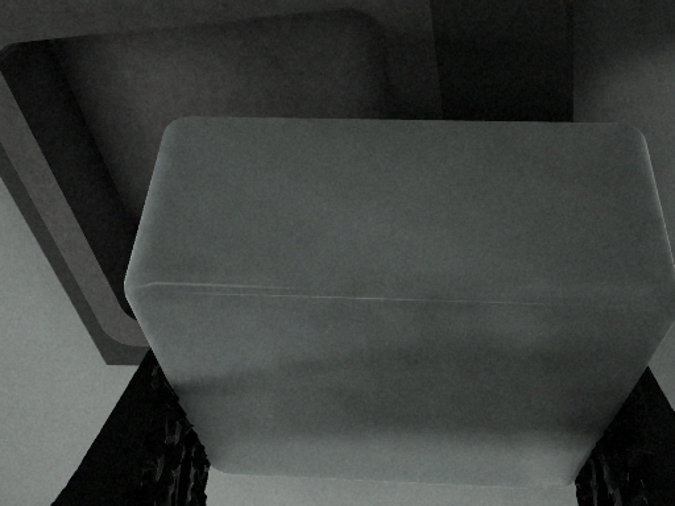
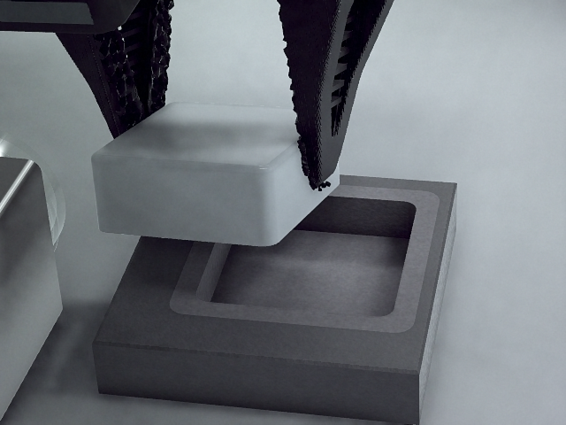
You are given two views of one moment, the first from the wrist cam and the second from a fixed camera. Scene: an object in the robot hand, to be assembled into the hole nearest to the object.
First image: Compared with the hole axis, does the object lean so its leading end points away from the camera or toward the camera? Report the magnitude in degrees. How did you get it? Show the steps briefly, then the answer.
Leading end at (395, 259)
20 mm back along its center line: (392, 380)
If it were straight, that would be at (376, 360)
The difference has a component of 18.3 px away from the camera
At about 4.9 px/mm, that's 18.3 / 4.9 = 3.7 mm
Its tail end leans asin(3.7 / 20) = 11° that way, so its leading end points toward the camera
=> Toward, 11°

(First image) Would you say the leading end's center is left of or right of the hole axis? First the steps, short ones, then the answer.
Leading end at (395, 259), hole at (227, 197)
Gap along the axis ≈ 9.9 mm
Pushed straight in, it lands at (402, 219)
Its miss has a component of 173.4 px right
Scale that way ≈ 6.15 px/mm
Offset = 173.4 / 6.15 = 28.2 mm
=> Right

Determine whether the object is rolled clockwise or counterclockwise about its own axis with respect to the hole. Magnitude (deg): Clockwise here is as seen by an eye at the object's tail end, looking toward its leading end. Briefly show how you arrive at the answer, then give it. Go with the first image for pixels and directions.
Across its leading end, its midline runs from (201, 254) to (595, 265)
Matched to the hole, that would run from (210, 273) to (601, 244)
So it's rolled about 10° clockwise
=> Clockwise, 10°

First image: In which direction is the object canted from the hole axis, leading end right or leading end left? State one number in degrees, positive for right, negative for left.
-10

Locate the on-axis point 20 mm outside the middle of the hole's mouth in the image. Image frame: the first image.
(188, 279)

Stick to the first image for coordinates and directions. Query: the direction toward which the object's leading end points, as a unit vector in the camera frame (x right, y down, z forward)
[0.06, -0.82, 0.57]

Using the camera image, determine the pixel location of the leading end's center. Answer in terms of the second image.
(222, 205)

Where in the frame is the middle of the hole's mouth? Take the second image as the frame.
(309, 249)

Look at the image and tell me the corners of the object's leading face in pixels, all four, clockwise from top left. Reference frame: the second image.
(93, 232), (177, 169), (343, 181), (273, 248)

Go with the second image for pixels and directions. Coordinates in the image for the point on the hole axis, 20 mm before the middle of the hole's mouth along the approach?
(307, 196)

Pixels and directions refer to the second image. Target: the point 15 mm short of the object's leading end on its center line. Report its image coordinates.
(218, 160)

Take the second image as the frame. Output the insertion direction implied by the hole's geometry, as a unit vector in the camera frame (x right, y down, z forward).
[0.04, 0.82, 0.57]

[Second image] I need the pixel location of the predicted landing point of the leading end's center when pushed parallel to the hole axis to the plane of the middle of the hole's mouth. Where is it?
(224, 231)

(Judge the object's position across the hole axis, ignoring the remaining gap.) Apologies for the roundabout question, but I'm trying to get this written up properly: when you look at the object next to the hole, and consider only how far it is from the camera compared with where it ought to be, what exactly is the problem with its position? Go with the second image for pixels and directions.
It's too far from the camera

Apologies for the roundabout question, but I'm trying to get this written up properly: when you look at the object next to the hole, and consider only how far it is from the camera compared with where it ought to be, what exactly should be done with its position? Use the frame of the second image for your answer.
Move it closer to the camera
